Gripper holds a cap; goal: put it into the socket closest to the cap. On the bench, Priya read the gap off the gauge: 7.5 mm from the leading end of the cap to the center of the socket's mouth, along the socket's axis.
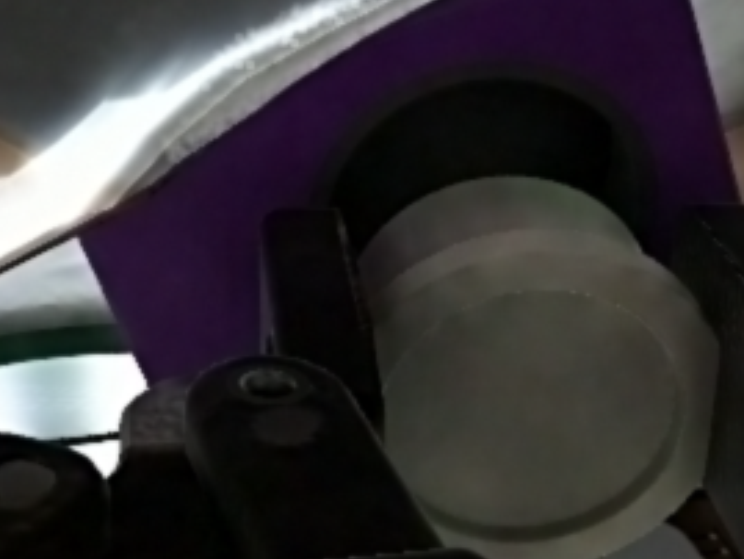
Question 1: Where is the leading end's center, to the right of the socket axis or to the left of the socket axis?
left
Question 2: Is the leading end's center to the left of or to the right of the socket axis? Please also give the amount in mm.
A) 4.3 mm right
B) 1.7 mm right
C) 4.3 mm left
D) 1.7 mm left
D
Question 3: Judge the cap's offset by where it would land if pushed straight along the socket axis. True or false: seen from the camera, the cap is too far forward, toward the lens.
False
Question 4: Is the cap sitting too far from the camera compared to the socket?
Yes
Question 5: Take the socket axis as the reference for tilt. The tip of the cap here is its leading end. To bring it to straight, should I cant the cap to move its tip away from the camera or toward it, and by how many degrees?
Tip toward the camera, 2.1°
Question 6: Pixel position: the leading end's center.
(495, 308)
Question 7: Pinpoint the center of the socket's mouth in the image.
(483, 215)
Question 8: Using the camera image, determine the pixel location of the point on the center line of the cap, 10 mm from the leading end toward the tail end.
(515, 372)
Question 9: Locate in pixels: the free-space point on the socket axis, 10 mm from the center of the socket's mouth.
(504, 276)
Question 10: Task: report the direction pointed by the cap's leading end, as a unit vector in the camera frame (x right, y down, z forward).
[-0.03, -0.44, 0.90]
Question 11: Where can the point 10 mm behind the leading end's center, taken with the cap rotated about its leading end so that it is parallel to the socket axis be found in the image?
(517, 375)
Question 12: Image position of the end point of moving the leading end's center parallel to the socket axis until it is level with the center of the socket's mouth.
(480, 262)
